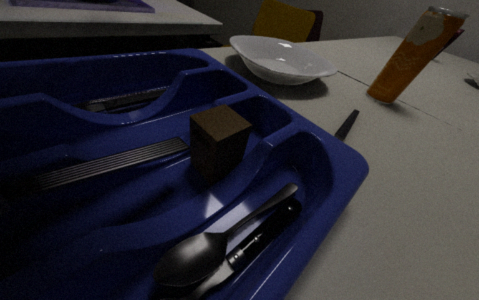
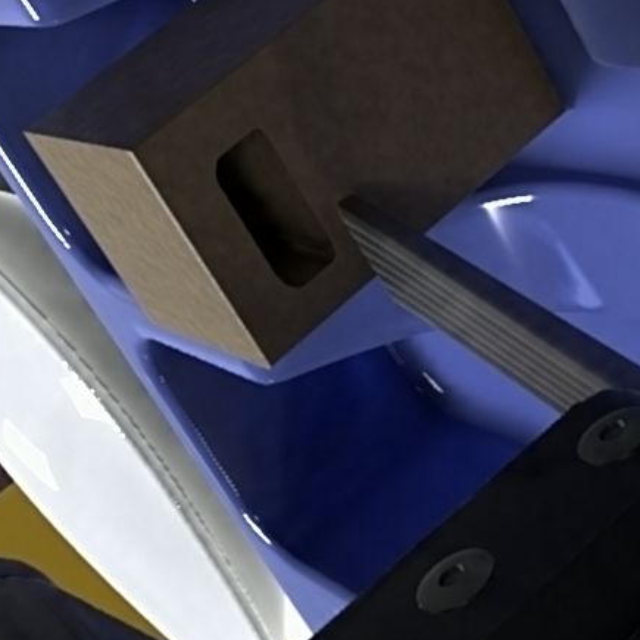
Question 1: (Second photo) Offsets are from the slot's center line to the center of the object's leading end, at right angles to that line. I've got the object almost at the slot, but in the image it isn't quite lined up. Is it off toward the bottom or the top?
bottom

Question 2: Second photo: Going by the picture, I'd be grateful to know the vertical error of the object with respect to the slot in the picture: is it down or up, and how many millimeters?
Down, 1.6 mm

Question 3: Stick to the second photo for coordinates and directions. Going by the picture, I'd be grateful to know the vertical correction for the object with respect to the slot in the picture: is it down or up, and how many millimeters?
Up, 1.6 mm

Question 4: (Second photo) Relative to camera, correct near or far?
Near

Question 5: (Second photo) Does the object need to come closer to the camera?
Yes.

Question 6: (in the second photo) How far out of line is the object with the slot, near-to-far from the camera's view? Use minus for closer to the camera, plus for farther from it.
+8.6 mm

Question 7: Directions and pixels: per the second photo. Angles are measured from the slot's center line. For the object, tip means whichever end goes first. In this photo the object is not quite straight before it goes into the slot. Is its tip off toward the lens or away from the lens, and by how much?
Away from the lens, 12°

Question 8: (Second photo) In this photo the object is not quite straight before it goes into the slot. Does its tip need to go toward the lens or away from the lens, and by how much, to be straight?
Toward the lens, 12°

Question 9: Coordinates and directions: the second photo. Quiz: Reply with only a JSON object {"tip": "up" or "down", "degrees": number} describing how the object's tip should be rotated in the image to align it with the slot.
{"tip": "down", "degrees": 7}
